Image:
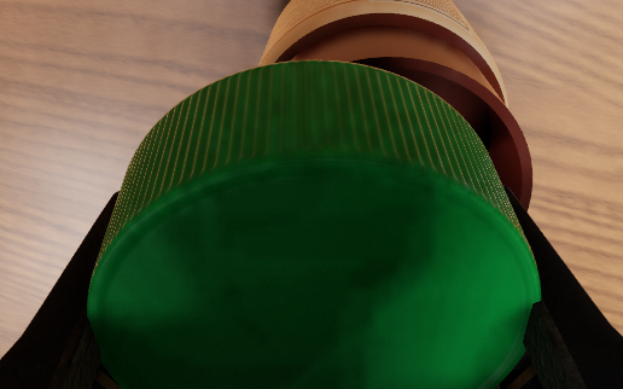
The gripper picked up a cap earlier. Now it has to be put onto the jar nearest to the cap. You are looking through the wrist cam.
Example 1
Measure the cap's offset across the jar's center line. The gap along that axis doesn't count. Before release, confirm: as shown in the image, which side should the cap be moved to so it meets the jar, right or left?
Right
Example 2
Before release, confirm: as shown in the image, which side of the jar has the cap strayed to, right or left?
Left
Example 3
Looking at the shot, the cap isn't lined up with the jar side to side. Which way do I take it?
Right
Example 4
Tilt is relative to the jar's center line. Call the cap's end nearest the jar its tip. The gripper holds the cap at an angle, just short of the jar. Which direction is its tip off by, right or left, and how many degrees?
Left, 4 degrees
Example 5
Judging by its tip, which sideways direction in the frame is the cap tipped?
Left
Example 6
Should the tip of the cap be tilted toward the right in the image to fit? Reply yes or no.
yes
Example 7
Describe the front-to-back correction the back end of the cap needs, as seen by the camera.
Leaning toward the camera
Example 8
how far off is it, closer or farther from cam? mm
closer, 1 mm
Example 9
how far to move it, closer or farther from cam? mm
farther, 1 mm
